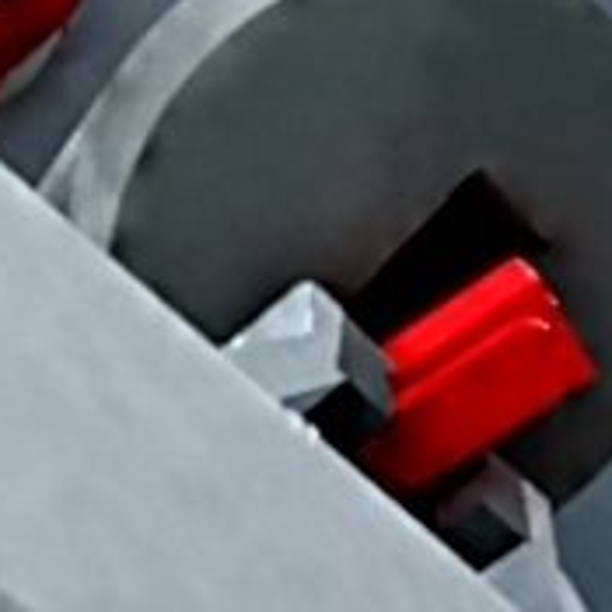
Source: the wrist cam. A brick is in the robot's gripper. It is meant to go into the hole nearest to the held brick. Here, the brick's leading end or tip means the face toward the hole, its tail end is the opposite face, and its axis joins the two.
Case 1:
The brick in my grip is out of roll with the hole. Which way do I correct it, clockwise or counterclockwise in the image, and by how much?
Counterclockwise, by 11°.

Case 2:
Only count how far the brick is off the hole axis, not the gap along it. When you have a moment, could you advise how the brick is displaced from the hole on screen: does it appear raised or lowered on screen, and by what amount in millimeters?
Lowered, 9.1 mm

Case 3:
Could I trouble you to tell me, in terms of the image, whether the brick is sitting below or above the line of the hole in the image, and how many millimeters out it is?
Below, 9.1 mm

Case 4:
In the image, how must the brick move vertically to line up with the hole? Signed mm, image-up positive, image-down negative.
+9.1 mm

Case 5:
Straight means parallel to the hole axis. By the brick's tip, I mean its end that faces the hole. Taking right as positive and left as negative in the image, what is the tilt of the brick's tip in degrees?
10°

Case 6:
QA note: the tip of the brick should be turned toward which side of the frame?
Left

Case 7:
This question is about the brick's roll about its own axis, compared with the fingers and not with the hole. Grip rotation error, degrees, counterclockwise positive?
-12°
